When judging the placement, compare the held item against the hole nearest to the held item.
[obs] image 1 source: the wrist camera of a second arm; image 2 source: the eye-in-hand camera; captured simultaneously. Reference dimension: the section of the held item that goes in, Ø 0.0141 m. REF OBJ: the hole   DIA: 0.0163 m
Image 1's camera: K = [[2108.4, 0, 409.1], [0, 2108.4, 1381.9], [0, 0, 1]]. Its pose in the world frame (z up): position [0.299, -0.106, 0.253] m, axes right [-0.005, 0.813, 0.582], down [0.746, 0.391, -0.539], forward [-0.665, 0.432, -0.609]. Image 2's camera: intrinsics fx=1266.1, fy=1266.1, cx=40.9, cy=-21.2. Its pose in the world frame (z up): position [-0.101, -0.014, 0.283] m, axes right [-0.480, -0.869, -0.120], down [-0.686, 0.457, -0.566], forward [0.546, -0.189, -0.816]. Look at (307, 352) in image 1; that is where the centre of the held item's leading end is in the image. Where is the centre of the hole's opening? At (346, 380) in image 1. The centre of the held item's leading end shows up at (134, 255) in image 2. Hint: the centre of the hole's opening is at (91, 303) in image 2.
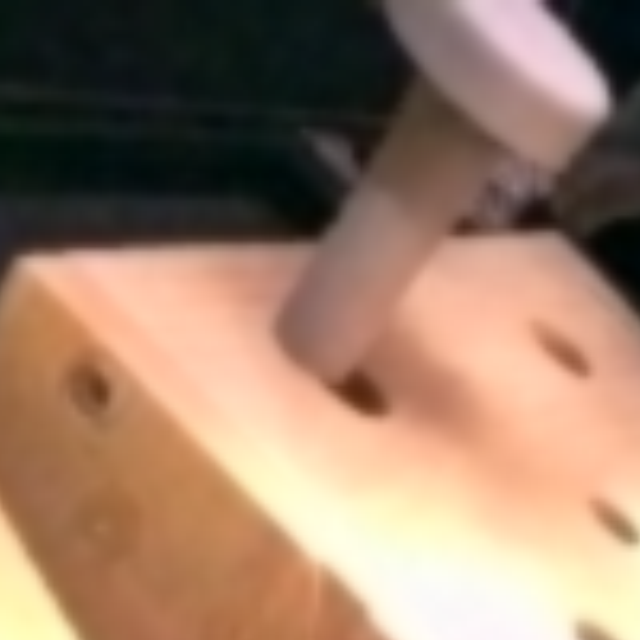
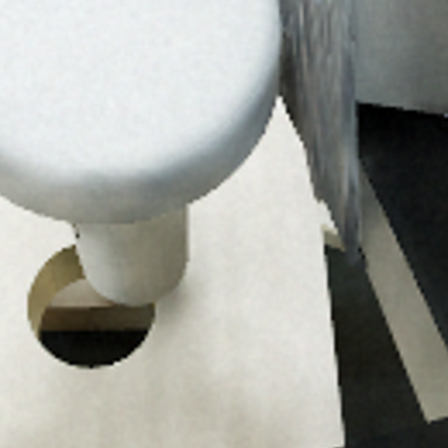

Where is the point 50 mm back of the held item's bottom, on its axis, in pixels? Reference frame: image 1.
(498, 60)
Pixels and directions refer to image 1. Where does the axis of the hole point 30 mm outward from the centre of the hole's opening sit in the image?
(458, 216)
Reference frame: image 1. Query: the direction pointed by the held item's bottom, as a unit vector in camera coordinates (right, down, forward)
[-0.58, 0.53, 0.62]
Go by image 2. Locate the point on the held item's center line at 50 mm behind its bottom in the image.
(103, 46)
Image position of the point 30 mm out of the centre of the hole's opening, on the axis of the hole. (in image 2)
(66, 203)
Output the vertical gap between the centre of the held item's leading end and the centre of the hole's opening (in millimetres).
1 mm
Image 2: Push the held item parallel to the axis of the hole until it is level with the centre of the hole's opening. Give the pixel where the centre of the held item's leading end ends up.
(135, 257)
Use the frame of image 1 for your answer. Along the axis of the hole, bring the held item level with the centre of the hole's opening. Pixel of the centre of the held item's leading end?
(304, 357)
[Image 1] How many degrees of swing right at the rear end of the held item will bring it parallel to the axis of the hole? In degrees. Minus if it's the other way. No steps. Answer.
0
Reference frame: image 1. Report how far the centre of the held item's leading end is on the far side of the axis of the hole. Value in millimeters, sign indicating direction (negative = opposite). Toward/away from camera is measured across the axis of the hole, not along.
-4
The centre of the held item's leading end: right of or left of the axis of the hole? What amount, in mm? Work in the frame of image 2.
right, 7 mm
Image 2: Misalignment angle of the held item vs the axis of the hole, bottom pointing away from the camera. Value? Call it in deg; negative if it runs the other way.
-1
